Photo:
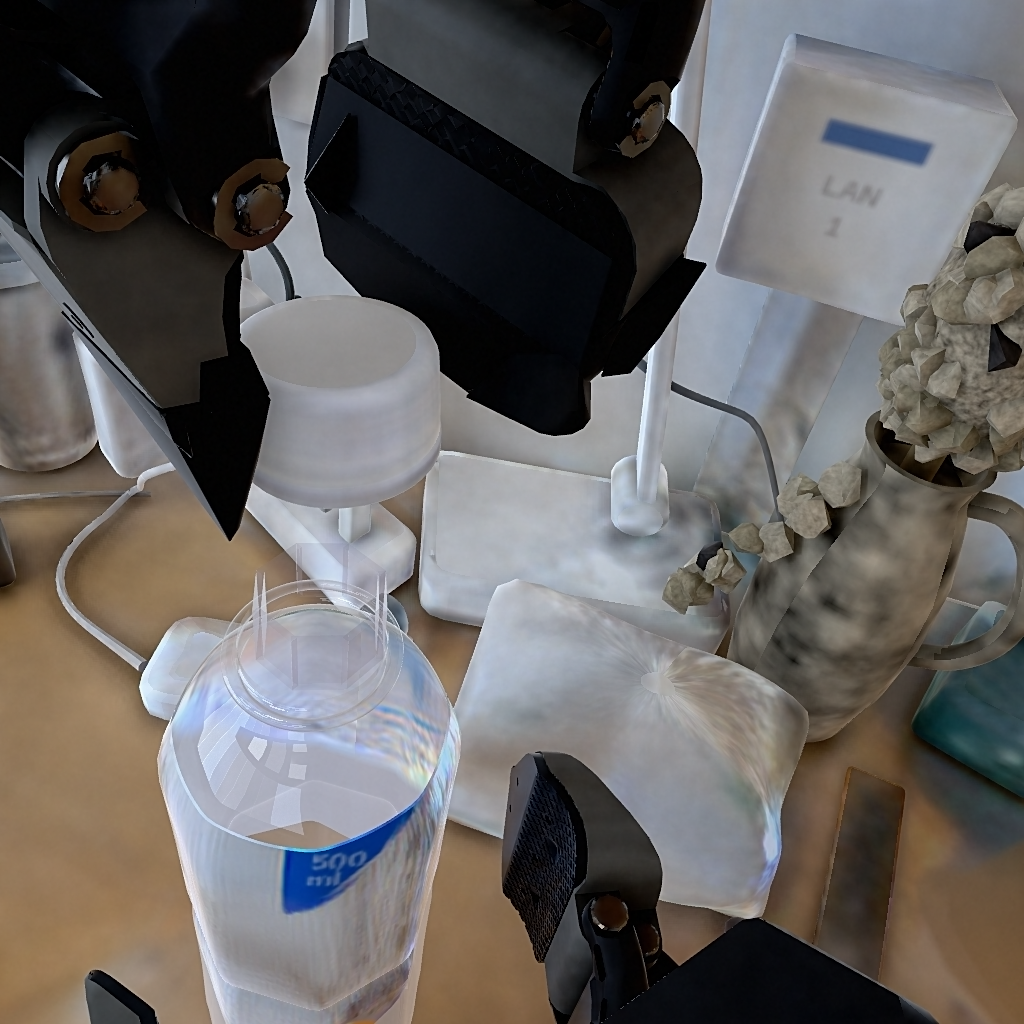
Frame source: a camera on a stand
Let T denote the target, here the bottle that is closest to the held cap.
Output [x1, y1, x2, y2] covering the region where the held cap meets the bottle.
[20, 160, 560, 700]
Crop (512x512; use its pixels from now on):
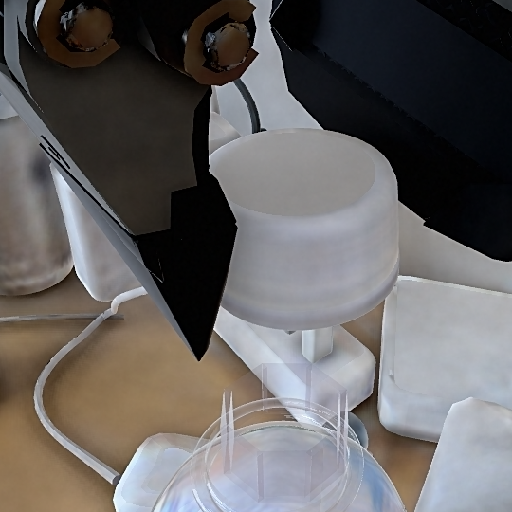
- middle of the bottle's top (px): (285, 407)
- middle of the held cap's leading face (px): (303, 268)
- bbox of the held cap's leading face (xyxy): [204, 214, 399, 332]
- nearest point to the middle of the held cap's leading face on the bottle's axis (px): (286, 260)
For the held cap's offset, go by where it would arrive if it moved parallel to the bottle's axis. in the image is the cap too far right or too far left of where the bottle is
too far right
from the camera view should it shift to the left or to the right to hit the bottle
to the left
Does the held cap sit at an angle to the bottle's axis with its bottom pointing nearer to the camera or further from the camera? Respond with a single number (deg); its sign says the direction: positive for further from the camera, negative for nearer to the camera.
-3
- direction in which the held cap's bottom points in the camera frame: [-0.07, 0.75, 0.66]
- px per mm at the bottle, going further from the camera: 4.1
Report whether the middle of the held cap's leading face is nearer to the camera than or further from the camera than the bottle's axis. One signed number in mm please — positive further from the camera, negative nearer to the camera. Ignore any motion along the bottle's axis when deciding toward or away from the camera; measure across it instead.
-1.8
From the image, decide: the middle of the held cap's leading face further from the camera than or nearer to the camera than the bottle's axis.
nearer
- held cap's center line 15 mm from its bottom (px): (297, 186)
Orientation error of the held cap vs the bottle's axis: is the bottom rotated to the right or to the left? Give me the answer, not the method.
right
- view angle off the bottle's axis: 41°
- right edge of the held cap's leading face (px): (399, 265)
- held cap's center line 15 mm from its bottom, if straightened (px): (305, 189)
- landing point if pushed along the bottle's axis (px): (300, 415)
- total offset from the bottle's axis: 3.2 mm
